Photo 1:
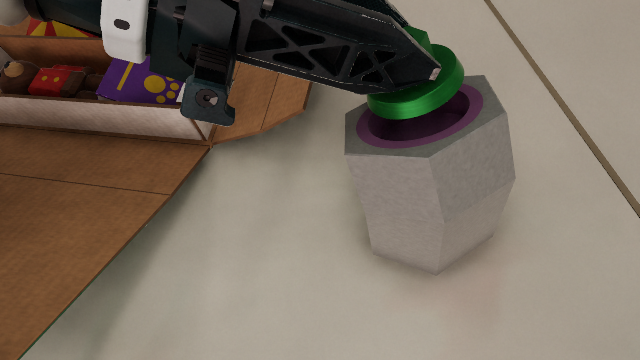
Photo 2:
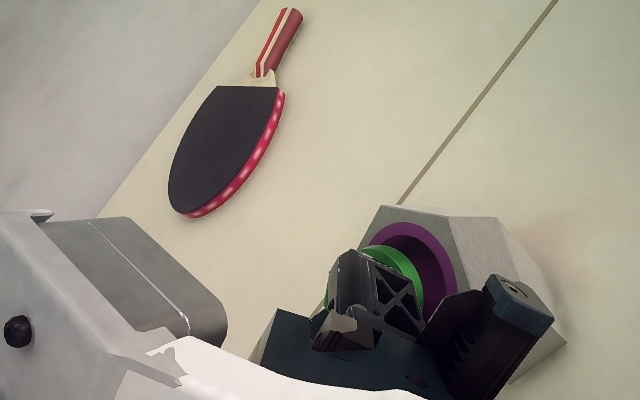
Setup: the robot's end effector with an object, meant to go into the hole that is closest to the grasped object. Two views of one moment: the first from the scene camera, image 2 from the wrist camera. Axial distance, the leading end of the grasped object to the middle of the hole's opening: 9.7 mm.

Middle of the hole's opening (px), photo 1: (417, 112)
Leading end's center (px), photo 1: (414, 85)
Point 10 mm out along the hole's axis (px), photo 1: (411, 91)
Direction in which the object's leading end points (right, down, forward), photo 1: [0.41, 0.64, 0.65]
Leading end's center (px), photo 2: (378, 296)
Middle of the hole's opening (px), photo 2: (403, 287)
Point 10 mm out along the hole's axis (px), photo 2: (386, 289)
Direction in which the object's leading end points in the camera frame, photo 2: [0.67, 0.12, 0.74]
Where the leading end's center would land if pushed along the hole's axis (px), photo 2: (395, 294)
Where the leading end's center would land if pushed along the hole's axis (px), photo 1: (419, 105)
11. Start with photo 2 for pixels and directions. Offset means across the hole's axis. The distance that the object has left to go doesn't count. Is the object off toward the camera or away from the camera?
away from the camera
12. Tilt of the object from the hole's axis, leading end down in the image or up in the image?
Down
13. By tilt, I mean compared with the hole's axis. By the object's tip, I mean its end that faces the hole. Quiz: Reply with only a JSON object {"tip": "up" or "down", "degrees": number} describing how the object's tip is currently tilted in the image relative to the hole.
{"tip": "down", "degrees": 3}
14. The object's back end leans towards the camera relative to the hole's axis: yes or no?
Yes
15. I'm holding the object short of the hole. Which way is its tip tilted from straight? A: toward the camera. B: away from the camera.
B
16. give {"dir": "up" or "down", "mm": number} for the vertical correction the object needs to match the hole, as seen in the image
{"dir": "up", "mm": 2.4}
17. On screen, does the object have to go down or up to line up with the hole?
Up
